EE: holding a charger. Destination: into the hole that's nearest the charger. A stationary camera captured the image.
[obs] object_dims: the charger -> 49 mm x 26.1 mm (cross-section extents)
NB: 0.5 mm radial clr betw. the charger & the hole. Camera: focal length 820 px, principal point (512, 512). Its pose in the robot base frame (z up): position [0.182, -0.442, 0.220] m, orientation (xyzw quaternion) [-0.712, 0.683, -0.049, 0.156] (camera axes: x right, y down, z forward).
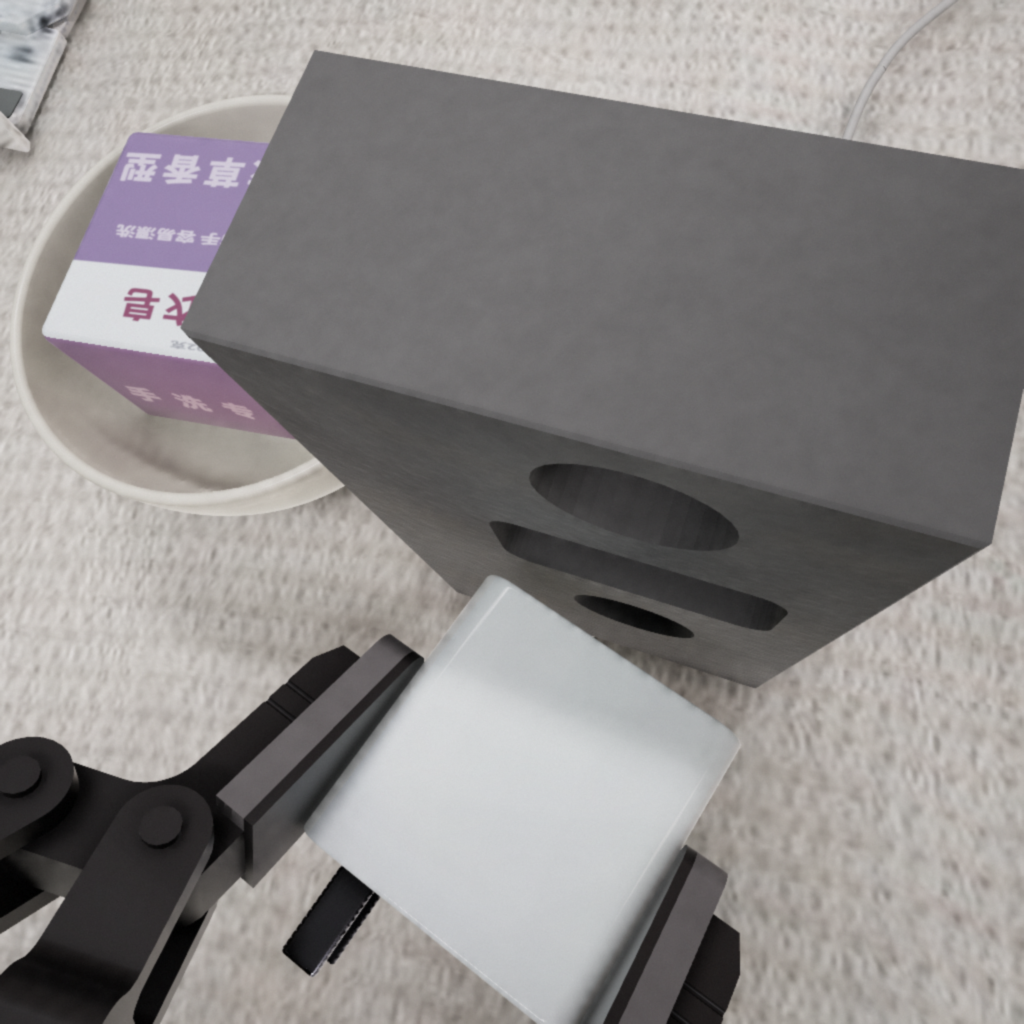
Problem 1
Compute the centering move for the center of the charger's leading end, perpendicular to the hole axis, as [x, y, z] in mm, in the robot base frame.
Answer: [0.0, -0.1, 4.8]
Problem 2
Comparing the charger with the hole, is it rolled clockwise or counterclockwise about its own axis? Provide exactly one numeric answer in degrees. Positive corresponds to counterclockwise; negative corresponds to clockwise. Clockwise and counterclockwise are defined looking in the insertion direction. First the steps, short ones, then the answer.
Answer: Across its leading end, its midline runs from (491, 587) to (730, 749)
Matched to the hole, that would run from (491, 590) to (732, 747)
So it's rolled about 4° clockwise
Answer: -4
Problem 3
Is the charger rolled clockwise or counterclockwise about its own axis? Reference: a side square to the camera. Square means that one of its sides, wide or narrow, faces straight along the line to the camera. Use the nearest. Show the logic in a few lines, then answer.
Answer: Across its leading end, its midline runs from (491, 587) to (730, 749)
Square to the camera, that would run from (490, 586) to (729, 749)
So it's rolled about 2° counterclockwise
Answer: Counterclockwise
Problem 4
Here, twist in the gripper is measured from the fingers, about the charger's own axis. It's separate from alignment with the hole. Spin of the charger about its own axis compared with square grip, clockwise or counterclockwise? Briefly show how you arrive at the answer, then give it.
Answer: Across its leading end, its midline runs from (491, 587) to (730, 749)
Square in the fingers, that would run from (491, 588) to (731, 748)
So it's rolled about 2° clockwise
Answer: Clockwise
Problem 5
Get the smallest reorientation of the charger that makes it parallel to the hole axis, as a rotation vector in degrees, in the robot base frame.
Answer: [-2, -8, 15]
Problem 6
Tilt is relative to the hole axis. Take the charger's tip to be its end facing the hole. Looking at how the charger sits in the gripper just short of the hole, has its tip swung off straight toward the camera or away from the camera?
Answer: Its tip has swung 7° away from the camera.
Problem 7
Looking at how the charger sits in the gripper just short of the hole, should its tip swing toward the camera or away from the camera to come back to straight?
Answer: Its tip should swing 7° toward the camera.
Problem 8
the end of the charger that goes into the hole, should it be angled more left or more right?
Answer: left
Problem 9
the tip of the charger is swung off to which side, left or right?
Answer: right
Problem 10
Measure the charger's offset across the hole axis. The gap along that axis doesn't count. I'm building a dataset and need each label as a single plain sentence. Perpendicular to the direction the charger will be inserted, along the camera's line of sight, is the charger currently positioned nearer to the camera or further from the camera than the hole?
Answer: It is positioned further from the camera.
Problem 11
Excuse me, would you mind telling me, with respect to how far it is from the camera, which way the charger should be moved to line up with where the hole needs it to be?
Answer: Nearer the camera
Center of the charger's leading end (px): (606, 665)
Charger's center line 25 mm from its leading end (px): (523, 790)
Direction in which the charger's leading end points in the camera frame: [0.57, -0.77, 0.29]
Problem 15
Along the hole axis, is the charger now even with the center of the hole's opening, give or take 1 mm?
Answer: No
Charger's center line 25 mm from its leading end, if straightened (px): (561, 809)
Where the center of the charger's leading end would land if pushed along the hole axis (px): (631, 583)
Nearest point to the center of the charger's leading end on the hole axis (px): (606, 662)
